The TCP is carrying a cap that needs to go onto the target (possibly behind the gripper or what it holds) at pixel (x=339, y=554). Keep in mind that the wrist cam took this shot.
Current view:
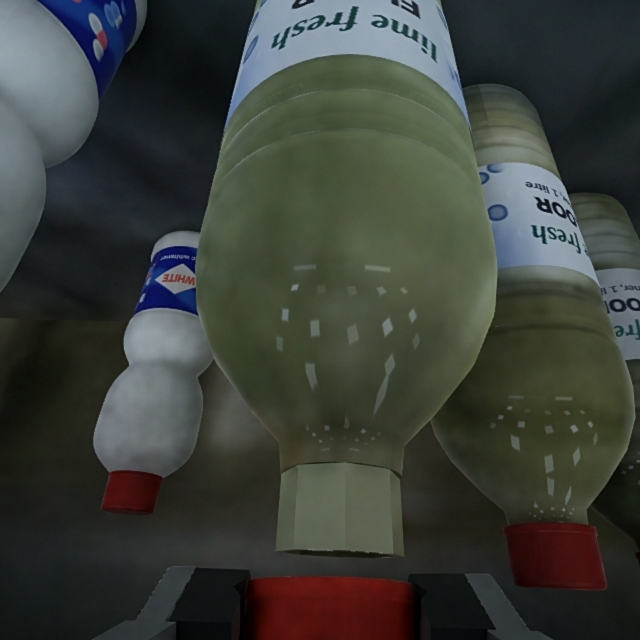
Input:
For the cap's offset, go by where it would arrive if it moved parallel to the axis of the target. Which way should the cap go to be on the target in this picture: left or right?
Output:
right
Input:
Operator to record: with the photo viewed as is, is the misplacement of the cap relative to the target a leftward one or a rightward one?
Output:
Leftward
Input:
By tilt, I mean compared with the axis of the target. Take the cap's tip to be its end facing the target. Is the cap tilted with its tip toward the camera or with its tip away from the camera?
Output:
It's tilted 4° with its tip away from the camera.
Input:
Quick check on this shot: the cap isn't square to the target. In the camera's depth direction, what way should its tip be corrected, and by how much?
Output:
Toward the camera, 4°
